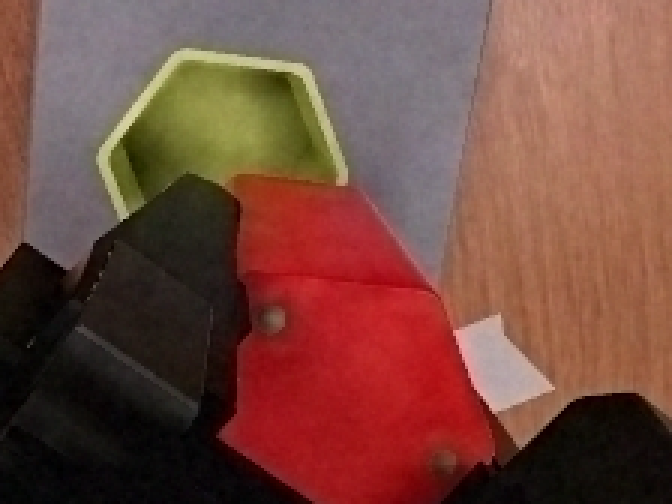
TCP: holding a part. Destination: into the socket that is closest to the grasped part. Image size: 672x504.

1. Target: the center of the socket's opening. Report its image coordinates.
(224, 169)
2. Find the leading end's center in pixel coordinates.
(278, 287)
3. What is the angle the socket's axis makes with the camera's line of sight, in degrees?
19 deg
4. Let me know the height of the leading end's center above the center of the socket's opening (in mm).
16.9 mm
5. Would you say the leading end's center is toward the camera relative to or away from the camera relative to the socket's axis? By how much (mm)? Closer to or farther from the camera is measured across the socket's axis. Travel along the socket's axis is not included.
away, 17.9 mm
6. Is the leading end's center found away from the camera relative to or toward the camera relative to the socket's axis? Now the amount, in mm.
away, 17.9 mm
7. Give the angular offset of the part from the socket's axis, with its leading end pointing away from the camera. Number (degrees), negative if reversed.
+4
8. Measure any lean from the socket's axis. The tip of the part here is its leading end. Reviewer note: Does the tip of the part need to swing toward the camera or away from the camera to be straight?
The tip needs to swing 4° toward the camera.
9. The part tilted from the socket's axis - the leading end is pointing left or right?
right
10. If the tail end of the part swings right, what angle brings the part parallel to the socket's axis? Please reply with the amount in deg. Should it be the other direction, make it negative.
+4
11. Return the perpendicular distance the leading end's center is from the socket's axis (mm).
18.1 mm
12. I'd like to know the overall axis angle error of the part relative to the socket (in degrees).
6 deg
